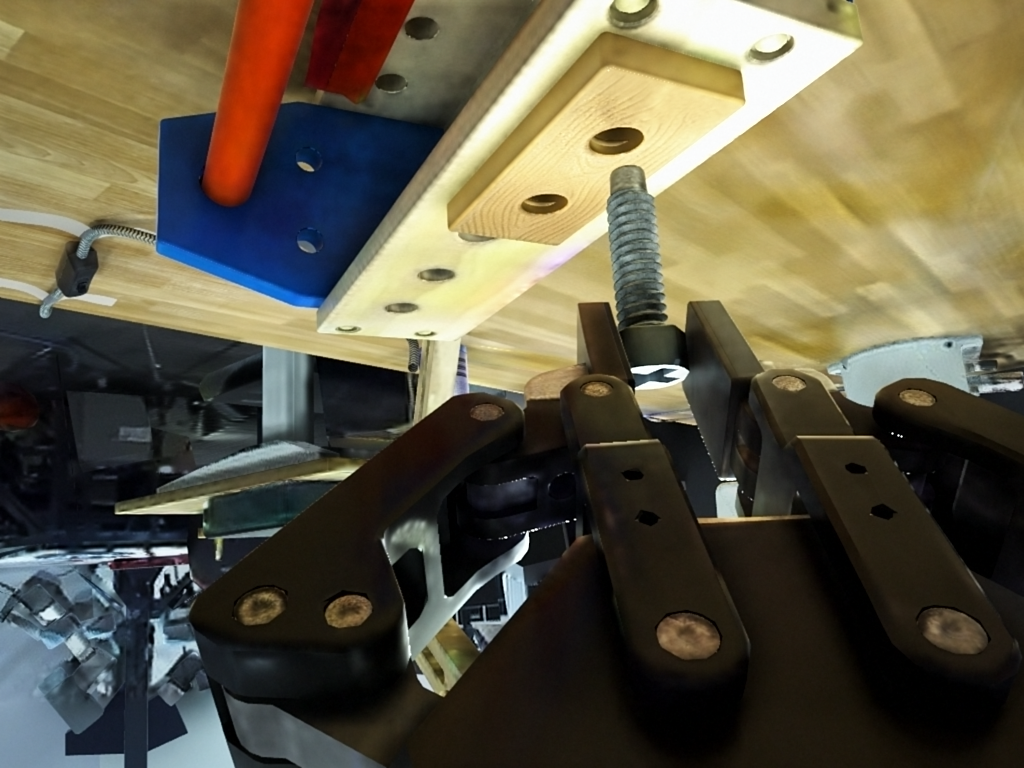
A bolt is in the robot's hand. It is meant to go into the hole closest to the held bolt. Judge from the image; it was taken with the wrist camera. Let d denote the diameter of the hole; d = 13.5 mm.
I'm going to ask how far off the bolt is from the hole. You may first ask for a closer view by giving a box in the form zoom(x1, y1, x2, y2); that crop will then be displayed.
zoom(430, 50, 710, 330)
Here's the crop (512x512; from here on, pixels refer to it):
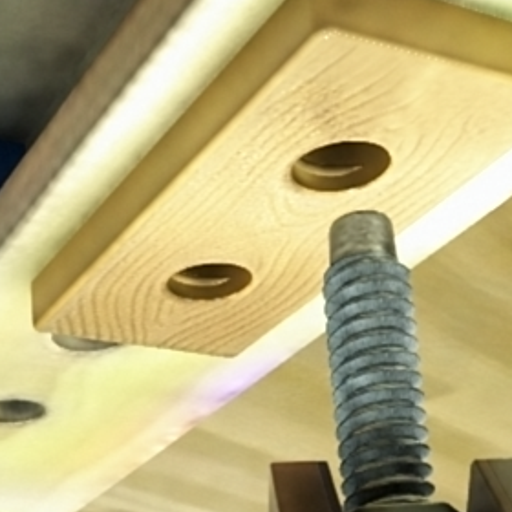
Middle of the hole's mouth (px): (341, 168)
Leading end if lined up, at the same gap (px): (349, 245)
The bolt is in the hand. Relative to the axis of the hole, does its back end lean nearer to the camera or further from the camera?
Nearer
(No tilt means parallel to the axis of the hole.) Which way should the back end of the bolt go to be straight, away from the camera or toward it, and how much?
Away from the camera, 3 degrees.
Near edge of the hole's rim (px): (338, 142)
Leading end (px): (359, 224)
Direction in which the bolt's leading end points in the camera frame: [-0.05, -0.96, 0.27]
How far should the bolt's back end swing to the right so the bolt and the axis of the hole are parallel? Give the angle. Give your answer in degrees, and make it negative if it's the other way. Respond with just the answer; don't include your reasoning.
0
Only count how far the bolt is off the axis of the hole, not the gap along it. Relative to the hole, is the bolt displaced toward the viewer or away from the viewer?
Toward the viewer
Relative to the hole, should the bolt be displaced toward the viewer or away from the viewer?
Away from the viewer
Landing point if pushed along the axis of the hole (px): (350, 145)
